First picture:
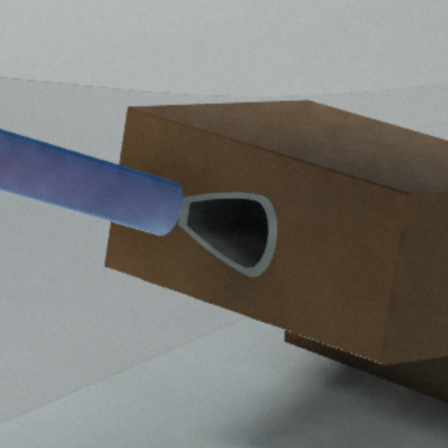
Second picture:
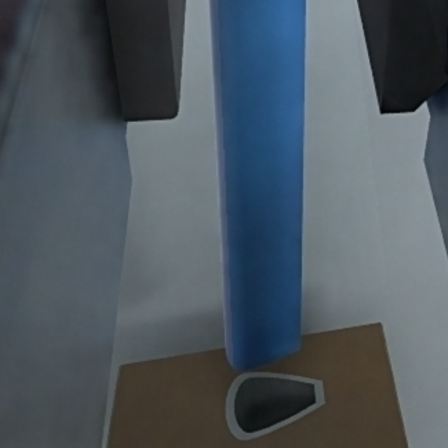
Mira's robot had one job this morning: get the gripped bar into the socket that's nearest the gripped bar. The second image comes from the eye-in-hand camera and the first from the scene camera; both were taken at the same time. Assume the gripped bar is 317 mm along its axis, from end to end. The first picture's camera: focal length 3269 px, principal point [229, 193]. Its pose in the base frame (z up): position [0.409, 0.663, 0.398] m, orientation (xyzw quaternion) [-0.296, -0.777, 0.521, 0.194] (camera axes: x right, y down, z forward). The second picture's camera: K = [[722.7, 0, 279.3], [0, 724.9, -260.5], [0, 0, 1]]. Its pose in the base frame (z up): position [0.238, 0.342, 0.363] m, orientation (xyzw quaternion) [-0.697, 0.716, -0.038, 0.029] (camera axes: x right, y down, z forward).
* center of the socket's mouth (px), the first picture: [227, 226]
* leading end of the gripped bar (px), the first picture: [149, 202]
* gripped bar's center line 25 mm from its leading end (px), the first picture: [16, 163]
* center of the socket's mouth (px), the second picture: [274, 400]
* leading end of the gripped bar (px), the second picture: [262, 343]
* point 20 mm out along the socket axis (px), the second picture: [261, 307]
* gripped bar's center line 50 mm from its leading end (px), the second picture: [259, 137]
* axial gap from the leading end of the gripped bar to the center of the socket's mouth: 17 mm
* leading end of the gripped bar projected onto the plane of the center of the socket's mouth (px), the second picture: [274, 426]
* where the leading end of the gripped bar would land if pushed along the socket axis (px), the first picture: [233, 196]
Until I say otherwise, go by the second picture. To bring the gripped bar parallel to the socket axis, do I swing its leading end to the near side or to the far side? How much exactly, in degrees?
near side, 14.1 degrees
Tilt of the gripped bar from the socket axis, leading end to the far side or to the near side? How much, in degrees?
far side, 14.1 degrees
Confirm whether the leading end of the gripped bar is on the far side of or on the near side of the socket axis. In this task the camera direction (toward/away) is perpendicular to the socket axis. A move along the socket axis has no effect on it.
near side
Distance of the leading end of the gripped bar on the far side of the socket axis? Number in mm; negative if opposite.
-4
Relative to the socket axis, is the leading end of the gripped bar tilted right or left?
left
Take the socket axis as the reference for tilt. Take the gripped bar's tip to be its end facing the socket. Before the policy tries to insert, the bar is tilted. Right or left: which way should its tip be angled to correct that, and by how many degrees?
Right, 4.5 degrees
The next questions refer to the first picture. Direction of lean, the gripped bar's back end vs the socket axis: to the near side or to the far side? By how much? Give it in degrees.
far side, 1.7 degrees
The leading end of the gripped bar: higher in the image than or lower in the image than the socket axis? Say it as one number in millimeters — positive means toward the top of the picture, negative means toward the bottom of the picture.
+4
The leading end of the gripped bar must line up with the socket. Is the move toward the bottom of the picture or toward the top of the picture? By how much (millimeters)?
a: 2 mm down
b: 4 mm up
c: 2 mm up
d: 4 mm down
d
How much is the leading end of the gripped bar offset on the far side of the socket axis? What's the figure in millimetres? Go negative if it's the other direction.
-2
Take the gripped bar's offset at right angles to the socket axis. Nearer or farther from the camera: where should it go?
farther
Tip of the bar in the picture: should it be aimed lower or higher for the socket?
higher
